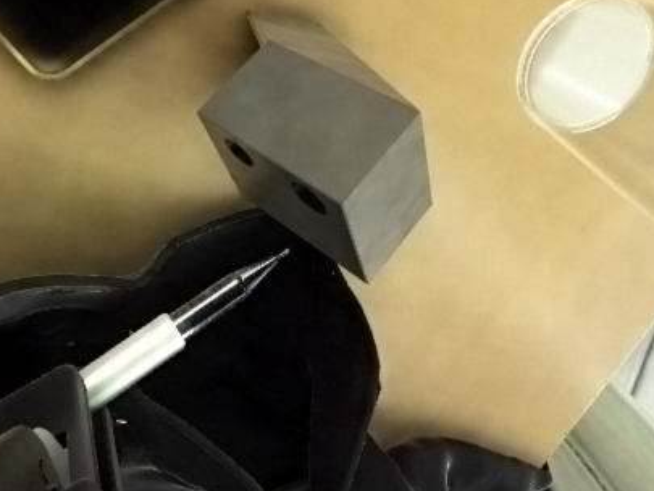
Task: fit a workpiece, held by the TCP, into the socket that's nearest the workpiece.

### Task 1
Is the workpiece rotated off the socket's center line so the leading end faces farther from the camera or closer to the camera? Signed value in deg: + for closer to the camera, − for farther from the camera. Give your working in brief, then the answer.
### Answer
If it were straight, the workpiece would be seen about 78° from end-on
It's seen about 78° from end-on
Its back end leans 78 - 78 = 0°
Answer: 0
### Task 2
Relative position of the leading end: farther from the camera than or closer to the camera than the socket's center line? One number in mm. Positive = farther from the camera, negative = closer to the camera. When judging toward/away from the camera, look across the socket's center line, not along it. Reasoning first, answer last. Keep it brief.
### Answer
Leading end at (288, 250), socket at (308, 198)
Gap along the axis ≈ 15.6 mm
Pushed straight in, it lands at (326, 206)
Its miss has a component of 5.5 px closer to the camera
Scale that way ≈ 1.05 px/mm
Offset = 5.5 / 1.05 = 5.2 mm
Answer: -5.2
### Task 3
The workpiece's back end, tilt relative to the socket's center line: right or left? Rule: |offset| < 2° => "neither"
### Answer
Left
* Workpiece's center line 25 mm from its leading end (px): (208, 306)
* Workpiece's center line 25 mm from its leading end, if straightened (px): (223, 325)
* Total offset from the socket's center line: 7.1 mm
